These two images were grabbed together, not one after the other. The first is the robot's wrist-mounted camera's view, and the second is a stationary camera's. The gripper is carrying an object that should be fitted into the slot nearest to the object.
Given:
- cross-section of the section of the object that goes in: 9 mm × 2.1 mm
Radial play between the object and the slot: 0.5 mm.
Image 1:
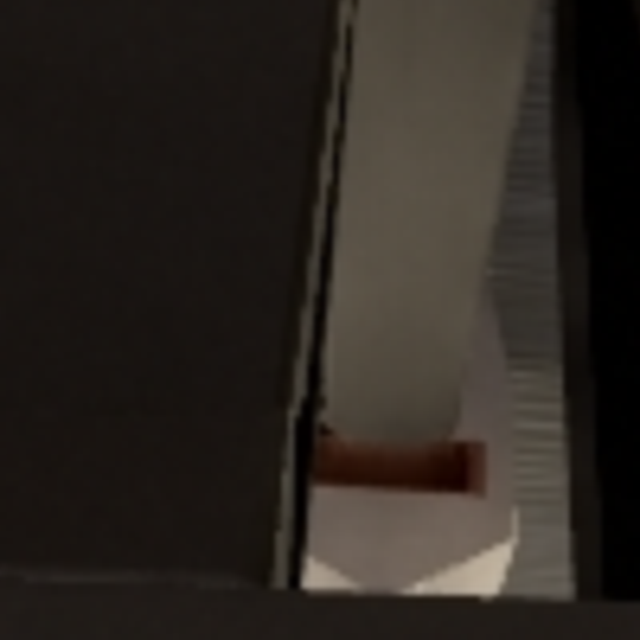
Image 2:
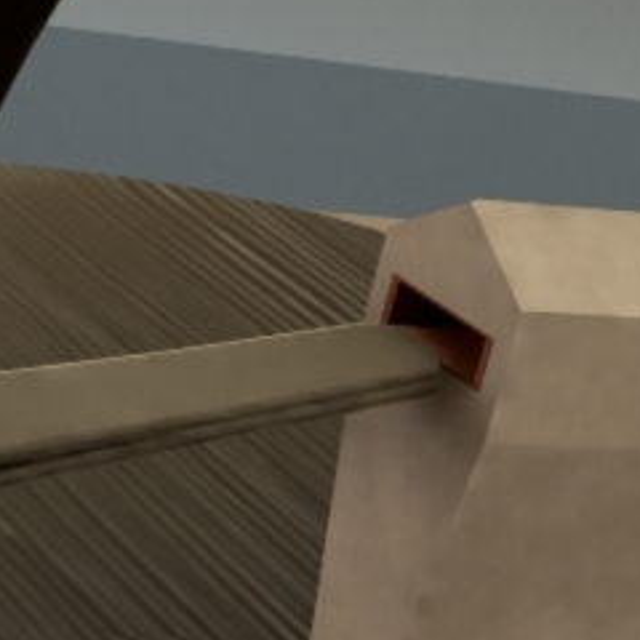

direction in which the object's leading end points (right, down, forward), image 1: [-0.09, 0.63, 0.77]
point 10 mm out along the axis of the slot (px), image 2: (306, 325)
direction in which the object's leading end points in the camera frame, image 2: [0.81, -0.16, 0.57]
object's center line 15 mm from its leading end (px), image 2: (224, 389)
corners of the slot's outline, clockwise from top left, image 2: (399, 280), (485, 338), (472, 384), (387, 325)
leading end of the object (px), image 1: (388, 431)
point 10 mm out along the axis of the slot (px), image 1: (406, 383)
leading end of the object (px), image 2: (420, 355)
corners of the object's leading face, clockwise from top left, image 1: (322, 415), (454, 421), (454, 447), (321, 442)
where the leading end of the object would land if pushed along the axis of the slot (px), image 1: (386, 436)
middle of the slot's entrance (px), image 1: (385, 462)
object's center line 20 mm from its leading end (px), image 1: (411, 213)

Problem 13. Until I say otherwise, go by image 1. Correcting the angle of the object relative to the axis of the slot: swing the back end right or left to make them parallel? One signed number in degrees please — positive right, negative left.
5

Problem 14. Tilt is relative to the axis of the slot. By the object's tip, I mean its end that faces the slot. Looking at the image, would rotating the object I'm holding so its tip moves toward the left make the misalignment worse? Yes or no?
No

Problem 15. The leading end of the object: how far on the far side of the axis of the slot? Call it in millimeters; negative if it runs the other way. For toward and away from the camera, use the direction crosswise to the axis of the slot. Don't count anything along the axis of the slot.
2
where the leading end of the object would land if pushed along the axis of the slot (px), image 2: (428, 355)

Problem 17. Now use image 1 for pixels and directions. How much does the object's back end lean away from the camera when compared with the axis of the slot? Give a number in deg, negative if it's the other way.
8

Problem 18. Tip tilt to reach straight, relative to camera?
8° away from the camera.
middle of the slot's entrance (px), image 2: (435, 331)

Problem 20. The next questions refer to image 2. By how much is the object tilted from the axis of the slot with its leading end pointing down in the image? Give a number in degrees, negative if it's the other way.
-10

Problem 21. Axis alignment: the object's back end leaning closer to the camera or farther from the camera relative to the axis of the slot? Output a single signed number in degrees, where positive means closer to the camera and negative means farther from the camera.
0
